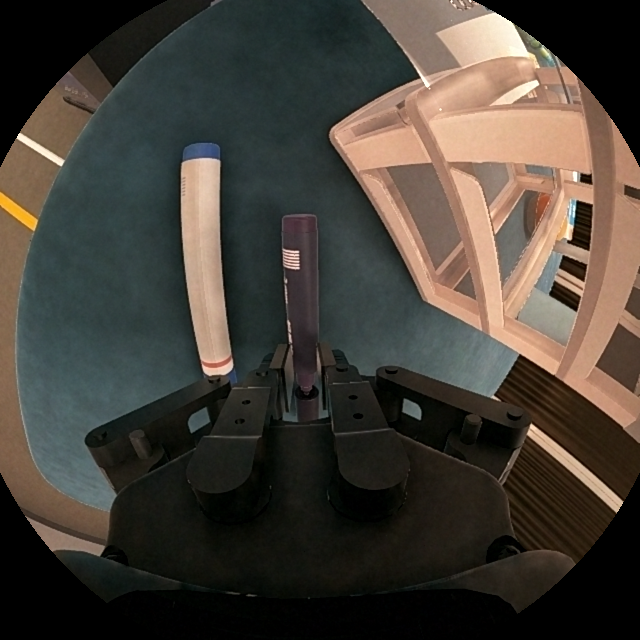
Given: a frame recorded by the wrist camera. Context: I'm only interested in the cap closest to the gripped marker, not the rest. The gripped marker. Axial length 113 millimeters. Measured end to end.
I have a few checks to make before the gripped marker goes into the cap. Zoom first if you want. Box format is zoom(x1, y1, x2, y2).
zoom(260, 320, 360, 420)
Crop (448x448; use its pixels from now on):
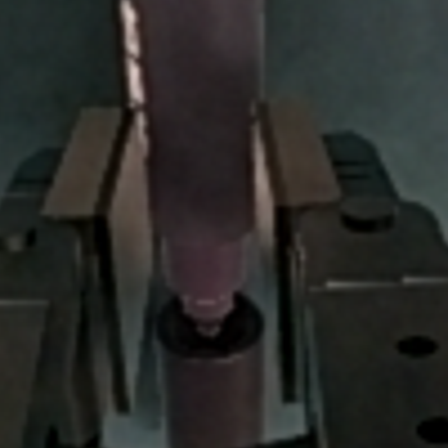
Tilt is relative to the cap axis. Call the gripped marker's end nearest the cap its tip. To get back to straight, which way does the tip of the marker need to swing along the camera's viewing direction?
Toward the camera
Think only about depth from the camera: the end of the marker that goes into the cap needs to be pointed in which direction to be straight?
Toward the camera
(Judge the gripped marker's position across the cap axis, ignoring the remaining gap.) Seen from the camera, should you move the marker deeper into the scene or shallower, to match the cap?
Deeper
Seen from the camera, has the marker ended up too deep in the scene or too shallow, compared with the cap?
Too shallow
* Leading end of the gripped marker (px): (209, 333)
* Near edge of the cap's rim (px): (211, 349)
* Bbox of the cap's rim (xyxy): [169, 295, 249, 349]
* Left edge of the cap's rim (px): (169, 323)
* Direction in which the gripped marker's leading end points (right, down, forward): [0.00, 0.86, 0.51]
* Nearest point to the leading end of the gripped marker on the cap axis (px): (208, 309)
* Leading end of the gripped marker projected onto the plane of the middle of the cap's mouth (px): (210, 346)
